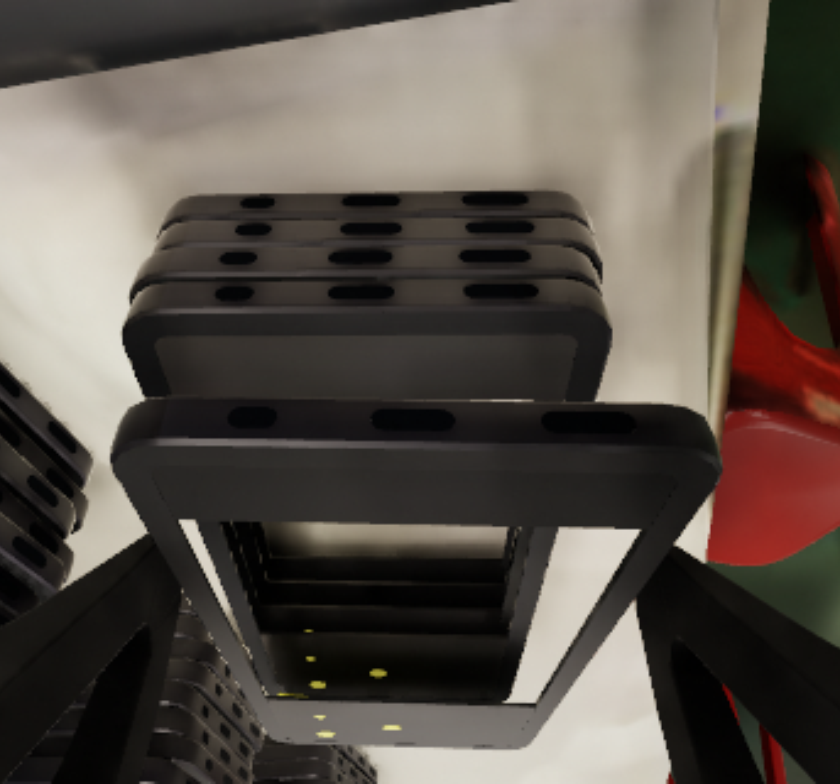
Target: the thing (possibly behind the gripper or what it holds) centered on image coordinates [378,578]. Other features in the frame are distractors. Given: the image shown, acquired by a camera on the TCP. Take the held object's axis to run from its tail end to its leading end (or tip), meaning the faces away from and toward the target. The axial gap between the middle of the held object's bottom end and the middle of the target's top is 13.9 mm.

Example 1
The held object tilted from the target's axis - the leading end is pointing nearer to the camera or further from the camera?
nearer
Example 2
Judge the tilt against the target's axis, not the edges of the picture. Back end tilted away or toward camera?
away
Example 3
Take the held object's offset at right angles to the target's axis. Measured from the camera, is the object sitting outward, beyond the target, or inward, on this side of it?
Inward
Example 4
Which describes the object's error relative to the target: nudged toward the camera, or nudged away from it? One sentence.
It's nudged toward the camera.
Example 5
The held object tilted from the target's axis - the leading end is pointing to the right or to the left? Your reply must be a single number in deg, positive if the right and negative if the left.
0
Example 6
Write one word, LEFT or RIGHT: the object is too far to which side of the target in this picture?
RIGHT
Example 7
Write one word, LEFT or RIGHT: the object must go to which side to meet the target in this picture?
LEFT
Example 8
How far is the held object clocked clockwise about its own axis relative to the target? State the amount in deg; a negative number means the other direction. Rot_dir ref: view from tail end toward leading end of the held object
+1
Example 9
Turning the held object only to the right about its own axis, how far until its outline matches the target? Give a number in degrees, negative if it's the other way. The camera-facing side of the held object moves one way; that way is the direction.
-1
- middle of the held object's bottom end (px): [402, 628]
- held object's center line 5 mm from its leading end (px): [402, 652]
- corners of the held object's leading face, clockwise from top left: [104, 392], [730, 401], [525, 725], [273, 718]
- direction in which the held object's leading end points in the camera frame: [0.03, -0.80, 0.60]
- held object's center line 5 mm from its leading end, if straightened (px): [402, 652]
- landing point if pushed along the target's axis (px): [402, 568]
